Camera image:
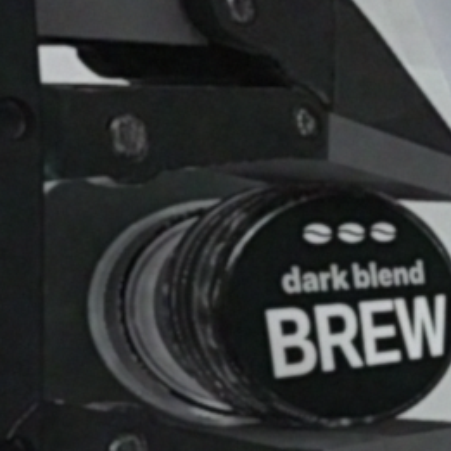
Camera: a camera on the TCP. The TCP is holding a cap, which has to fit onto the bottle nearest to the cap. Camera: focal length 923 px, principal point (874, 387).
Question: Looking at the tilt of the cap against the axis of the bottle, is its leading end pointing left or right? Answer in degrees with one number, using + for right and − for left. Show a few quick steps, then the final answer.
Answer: Leading end at (299, 305)
10 mm back along its center line: (330, 306)
If it were straight, that would be at (319, 302)
The difference has a component of 10.6 px right
At about 7.19 px/mm, that's 10.6 / 7.19 = 1.5 mm
Its tail end leans asin(1.5 / 10) = 9° that way, so its leading end points left
So: -9

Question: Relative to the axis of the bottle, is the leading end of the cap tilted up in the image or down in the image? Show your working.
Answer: Leading end at (299, 305)
10 mm back along its center line: (330, 306)
If it were straight, that would be at (319, 302)
The difference has a component of 3.4 px down in the image
At about 6.45 px/mm, that's 3.4 / 6.45 = 0.5 mm
Its tail end leans asin(0.5 / 10) = 3° that way, so its leading end points up in the image
So: Up
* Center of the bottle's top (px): (275, 308)
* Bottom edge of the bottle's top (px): (277, 407)
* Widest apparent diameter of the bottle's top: 227 px
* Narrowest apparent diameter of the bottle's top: 193 px
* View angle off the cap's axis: 24°

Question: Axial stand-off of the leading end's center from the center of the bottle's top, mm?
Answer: Unclear from nearly end-on: probably 0 to 19 mm. A side view would settle it.
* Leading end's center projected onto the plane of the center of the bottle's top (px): (275, 308)
